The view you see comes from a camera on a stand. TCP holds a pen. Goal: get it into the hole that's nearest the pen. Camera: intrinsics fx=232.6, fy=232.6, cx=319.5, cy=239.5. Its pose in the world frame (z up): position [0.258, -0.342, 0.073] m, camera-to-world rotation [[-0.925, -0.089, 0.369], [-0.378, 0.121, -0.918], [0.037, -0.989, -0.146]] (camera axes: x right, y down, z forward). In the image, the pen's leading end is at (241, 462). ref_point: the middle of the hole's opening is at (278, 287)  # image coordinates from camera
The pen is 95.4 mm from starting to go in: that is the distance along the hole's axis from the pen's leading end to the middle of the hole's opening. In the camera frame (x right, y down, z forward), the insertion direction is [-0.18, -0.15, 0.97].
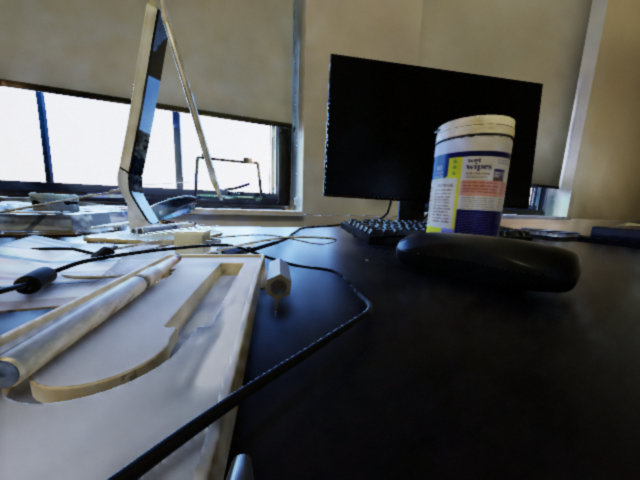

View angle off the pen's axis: 48°
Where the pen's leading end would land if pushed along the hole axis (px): (264, 294)
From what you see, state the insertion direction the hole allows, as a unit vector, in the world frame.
[0.54, -0.84, 0.00]
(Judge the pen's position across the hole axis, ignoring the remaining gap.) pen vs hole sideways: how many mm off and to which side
8.2 mm, left
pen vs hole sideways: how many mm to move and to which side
8.2 mm, right
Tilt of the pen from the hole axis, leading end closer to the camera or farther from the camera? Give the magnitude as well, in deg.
Unclear from this view: somewhere between 30° closer and 15° farther. I'd look again from closer, or from another side.
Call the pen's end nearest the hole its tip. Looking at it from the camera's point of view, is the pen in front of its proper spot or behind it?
behind
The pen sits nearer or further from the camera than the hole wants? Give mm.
Further, 4.6 mm.
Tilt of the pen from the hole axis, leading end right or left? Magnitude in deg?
Hard to tell from this view: somewhere between 21° left and 24° right. A closer look or another angle would help.
